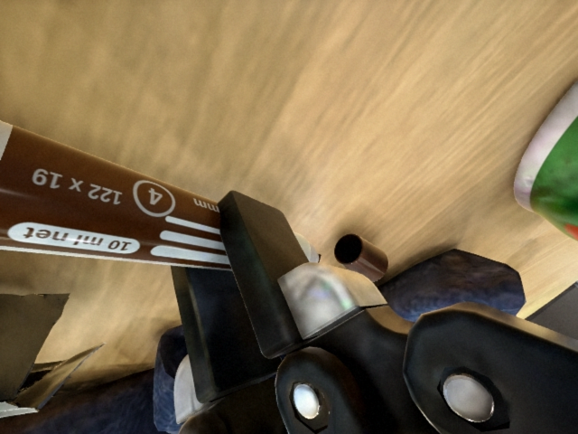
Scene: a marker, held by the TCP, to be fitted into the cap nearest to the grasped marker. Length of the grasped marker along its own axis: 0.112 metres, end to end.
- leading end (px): [319, 259]
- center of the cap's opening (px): [347, 248]
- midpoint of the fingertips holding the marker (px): [229, 232]
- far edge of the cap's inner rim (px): [337, 242]
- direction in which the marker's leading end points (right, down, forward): [0.58, 0.25, 0.77]
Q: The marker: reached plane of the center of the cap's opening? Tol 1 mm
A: no
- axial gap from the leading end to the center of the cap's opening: 10.2 mm
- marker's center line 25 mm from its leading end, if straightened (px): [282, 237]
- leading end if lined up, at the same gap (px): [336, 240]
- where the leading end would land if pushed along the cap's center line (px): [332, 265]
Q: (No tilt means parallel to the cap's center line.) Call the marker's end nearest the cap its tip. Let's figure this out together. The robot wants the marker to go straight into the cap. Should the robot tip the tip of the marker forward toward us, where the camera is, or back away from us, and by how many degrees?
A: Forward toward us, 12.5 degrees.
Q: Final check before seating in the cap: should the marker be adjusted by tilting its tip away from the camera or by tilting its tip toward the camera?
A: It should be adjusted by tilting its tip 12.5° toward the camera.
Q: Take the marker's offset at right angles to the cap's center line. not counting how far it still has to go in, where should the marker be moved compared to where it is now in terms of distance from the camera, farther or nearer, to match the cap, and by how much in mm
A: nearer, 2.5 mm
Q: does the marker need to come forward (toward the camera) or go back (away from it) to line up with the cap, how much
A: forward, 2.5 mm
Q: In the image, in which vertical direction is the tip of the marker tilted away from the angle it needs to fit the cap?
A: Up
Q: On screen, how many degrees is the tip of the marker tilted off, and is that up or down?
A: 6.8°, up
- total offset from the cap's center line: 11.0 mm
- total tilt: 14.2 degrees
